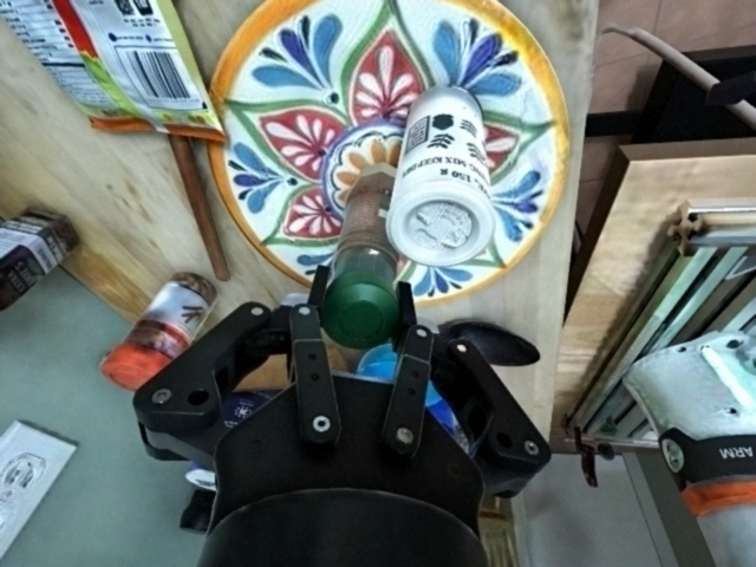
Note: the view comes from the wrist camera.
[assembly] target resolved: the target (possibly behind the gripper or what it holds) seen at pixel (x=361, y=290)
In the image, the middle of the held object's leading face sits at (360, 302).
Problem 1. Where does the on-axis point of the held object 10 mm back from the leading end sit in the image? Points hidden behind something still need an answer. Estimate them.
(360, 312)
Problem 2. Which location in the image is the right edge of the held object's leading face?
(395, 307)
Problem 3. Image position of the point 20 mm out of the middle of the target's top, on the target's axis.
(356, 318)
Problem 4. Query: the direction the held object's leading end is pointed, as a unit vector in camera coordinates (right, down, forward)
[-0.06, -0.47, 0.88]
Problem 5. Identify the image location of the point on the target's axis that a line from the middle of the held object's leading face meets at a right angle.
(359, 302)
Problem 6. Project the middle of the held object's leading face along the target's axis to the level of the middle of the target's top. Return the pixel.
(362, 290)
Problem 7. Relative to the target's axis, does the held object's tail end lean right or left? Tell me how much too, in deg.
6° right
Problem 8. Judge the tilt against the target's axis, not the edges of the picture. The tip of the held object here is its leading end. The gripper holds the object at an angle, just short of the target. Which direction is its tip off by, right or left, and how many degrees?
Left, 6 degrees
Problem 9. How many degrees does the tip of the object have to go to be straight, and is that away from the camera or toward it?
19°, toward the camera
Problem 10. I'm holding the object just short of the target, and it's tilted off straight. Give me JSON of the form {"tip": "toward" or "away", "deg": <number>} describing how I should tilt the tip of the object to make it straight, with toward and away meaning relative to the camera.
{"tip": "toward", "deg": 19}
